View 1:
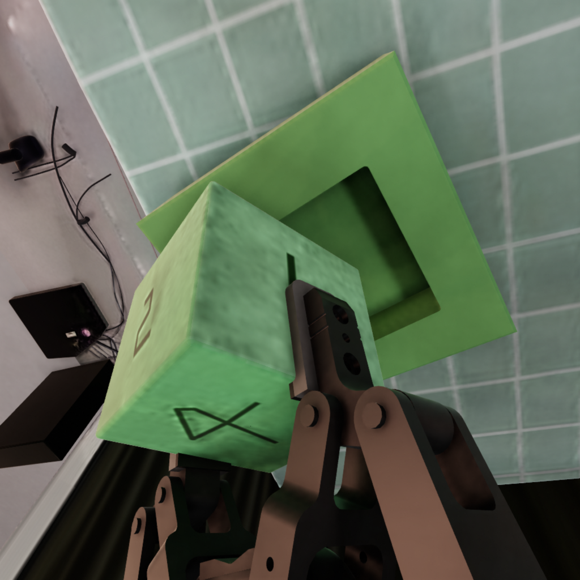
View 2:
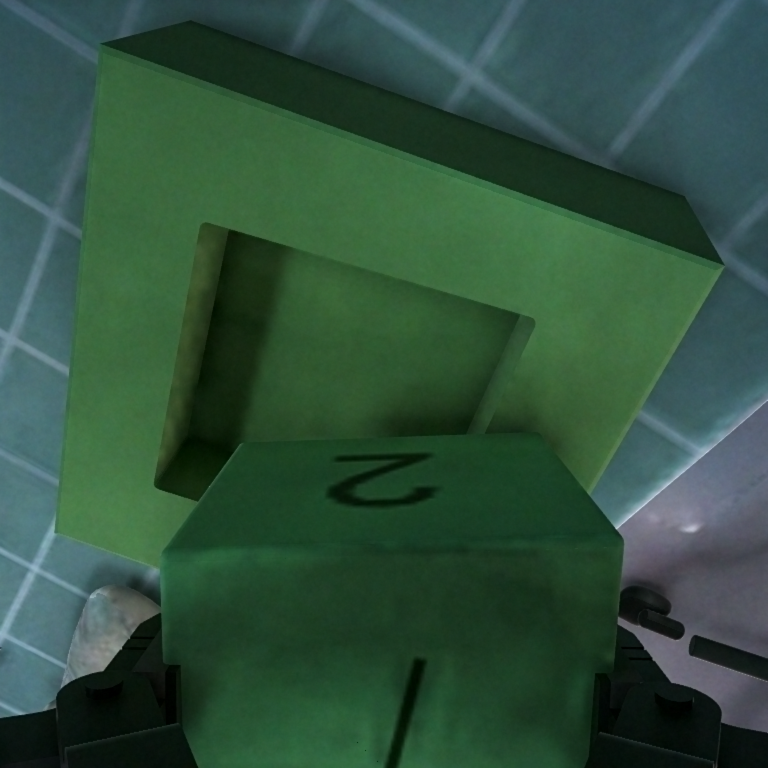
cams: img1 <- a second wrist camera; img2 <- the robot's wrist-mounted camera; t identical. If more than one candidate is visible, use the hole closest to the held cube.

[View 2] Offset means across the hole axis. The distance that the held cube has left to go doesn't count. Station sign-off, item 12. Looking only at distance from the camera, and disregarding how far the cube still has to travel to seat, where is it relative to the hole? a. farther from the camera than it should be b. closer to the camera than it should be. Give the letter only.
a

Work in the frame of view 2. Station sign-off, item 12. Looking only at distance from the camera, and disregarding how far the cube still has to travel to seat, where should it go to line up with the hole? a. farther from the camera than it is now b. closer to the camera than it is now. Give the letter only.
b

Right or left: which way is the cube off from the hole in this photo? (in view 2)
It's off to the right.

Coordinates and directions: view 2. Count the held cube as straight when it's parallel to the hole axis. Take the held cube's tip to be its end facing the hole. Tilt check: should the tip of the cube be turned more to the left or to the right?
right

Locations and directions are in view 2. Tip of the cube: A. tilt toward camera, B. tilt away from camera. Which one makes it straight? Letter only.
A

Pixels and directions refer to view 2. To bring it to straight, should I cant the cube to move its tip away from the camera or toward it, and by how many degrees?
Tip toward the camera, 22°

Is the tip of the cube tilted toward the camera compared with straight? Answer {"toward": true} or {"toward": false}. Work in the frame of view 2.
{"toward": false}

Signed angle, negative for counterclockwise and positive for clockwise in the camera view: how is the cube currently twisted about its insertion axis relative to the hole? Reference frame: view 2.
-17°

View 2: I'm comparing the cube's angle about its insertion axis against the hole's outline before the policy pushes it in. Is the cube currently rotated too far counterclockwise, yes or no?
Yes.
